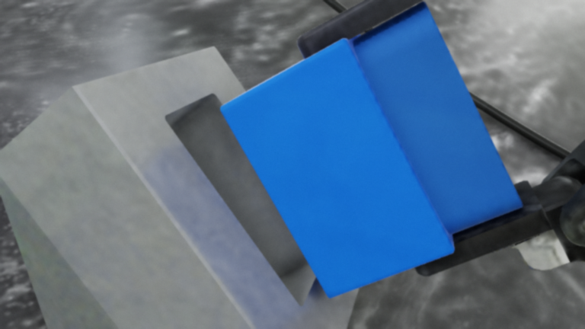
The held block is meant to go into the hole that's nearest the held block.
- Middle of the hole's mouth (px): (254, 192)
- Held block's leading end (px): (288, 188)
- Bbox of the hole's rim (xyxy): [163, 92, 327, 308]
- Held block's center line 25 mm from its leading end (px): (361, 154)
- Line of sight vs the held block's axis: 68.9°
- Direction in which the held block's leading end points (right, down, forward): [-0.85, 0.41, 0.34]
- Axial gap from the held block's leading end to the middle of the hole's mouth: 6.8 mm
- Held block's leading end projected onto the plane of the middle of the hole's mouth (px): (271, 198)

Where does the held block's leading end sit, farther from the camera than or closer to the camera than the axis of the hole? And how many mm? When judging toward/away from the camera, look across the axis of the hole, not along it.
7.6 mm farther

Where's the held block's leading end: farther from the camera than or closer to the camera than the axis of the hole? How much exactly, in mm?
7.6 mm farther

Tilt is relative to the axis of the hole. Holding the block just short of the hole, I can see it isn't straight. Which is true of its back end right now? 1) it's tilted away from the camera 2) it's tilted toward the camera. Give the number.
1

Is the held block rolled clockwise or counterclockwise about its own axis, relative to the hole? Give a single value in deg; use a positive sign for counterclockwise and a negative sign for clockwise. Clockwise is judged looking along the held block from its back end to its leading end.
+0.8

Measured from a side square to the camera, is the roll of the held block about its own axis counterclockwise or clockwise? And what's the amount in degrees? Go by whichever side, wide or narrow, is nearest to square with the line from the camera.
12.6° counterclockwise
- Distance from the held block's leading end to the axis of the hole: 8.6 mm
